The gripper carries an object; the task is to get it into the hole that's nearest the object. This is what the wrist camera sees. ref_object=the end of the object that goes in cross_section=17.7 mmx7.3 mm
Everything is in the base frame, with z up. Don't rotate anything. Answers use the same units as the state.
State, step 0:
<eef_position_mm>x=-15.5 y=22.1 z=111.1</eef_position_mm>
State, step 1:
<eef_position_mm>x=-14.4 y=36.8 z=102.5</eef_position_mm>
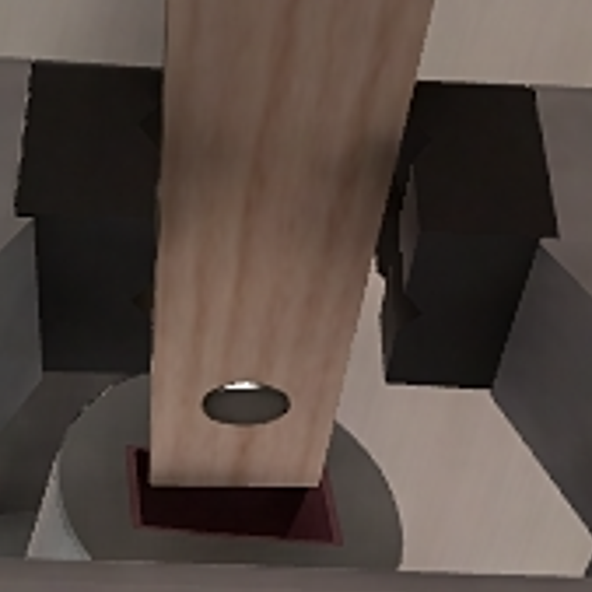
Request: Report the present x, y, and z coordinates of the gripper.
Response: x=-14.4 y=36.8 z=102.5
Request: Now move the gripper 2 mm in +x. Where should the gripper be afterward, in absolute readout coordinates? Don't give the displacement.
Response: x=-12.4 y=36.8 z=102.5
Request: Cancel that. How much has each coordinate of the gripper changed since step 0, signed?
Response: x=1.1 y=14.7 z=-8.6
